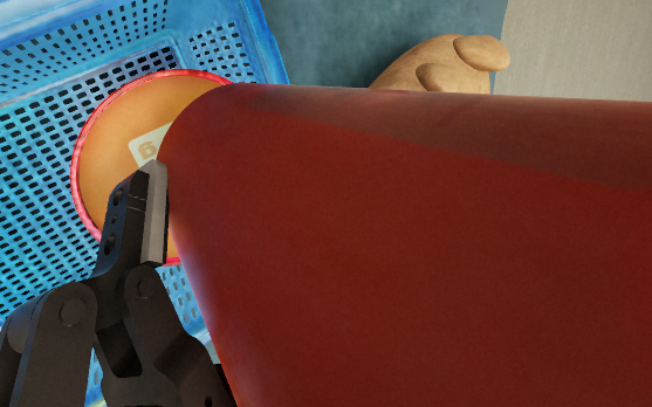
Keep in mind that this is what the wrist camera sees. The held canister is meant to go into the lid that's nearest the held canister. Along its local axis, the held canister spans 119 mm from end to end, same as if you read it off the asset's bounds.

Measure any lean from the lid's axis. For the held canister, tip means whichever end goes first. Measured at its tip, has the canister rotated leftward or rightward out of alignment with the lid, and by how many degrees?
Leftward, 11°

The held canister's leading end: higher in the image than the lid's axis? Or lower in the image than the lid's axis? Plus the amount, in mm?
10.3 mm higher

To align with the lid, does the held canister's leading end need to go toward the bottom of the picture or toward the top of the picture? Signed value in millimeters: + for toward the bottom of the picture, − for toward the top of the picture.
10.3

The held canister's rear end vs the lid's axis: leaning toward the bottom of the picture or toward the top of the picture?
down

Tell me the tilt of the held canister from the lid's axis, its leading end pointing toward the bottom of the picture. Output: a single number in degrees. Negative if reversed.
-6
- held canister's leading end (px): (233, 163)
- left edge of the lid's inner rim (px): (76, 188)
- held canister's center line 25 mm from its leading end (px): (263, 185)
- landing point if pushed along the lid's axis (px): (220, 153)
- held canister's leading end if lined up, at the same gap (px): (194, 188)
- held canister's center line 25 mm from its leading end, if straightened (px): (254, 181)
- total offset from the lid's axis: 22.8 mm
